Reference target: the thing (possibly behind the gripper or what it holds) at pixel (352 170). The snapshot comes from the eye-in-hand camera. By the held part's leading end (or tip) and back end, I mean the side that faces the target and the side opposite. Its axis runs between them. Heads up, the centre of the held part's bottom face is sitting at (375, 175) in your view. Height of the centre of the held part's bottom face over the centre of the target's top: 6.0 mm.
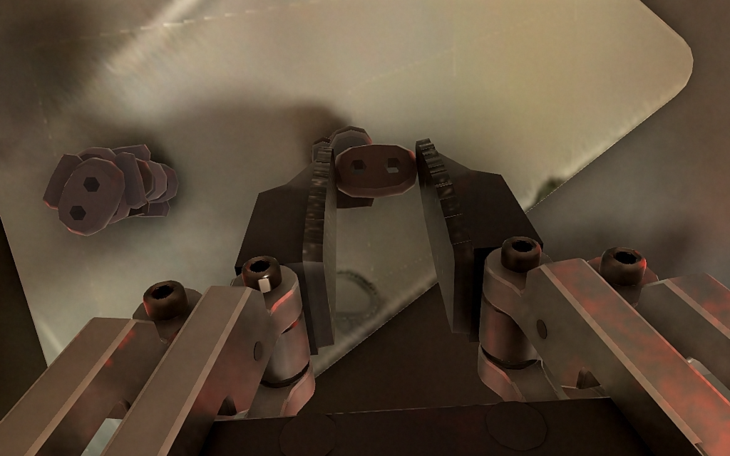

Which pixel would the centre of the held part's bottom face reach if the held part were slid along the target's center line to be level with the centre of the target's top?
(375, 173)
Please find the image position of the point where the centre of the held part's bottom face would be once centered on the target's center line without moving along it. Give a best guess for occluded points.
(351, 171)
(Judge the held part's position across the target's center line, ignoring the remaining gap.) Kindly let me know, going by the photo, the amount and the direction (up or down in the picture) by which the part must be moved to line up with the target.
Up, 0.9 mm
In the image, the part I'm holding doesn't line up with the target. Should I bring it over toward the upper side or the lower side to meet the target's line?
upper
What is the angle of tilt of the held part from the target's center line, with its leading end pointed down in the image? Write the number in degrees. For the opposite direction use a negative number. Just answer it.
23.8
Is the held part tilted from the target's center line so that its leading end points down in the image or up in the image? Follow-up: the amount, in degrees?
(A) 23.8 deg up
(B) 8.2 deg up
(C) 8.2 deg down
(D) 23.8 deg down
D
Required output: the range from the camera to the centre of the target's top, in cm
14.4 cm
